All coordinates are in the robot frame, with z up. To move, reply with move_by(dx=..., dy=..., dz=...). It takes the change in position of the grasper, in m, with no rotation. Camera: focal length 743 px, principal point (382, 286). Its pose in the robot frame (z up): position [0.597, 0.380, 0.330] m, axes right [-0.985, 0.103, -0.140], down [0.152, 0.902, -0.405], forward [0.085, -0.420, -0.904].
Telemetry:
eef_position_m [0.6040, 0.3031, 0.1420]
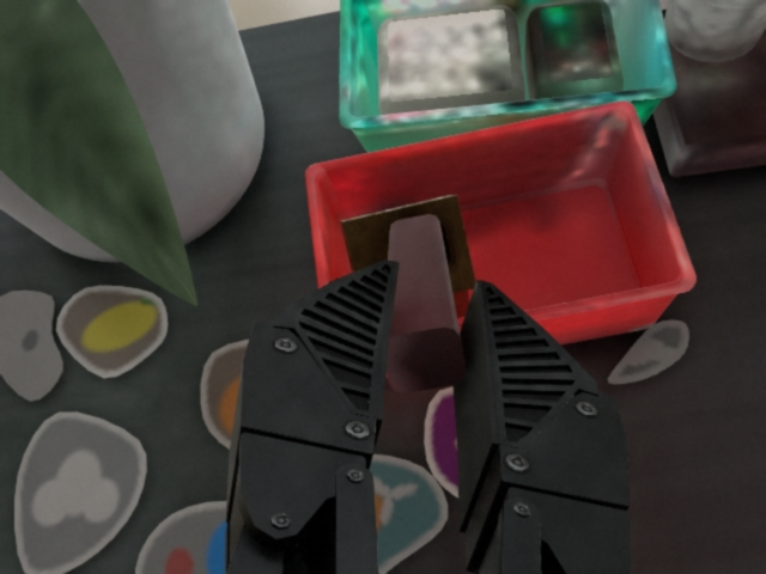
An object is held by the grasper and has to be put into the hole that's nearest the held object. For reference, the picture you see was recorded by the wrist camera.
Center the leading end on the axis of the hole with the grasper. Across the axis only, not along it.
move_by(dx=-0.0030, dy=0.0048, dz=-0.0036)
